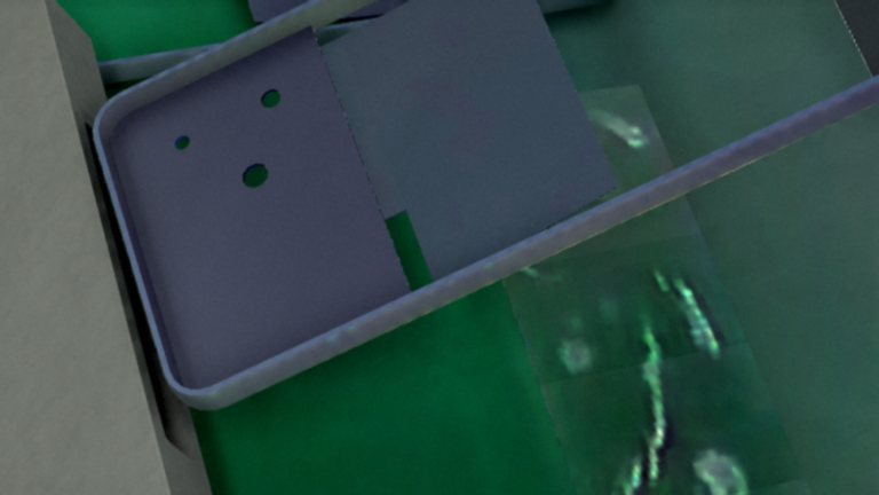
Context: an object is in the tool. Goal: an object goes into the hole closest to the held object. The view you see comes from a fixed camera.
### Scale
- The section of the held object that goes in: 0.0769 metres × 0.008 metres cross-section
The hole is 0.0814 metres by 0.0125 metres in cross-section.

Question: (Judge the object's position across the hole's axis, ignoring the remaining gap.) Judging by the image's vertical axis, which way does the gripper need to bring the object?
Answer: Down

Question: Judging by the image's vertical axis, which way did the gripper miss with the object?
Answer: Up

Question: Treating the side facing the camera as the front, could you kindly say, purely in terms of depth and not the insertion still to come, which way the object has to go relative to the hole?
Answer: Toward the back

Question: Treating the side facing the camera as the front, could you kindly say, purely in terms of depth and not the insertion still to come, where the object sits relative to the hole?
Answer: In front of it

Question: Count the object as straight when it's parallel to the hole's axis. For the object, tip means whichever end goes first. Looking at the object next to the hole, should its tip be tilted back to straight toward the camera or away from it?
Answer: Its tip should be tilted back away from the camera.

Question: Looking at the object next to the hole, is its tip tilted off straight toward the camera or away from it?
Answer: Its tip is tilted off toward the camera.
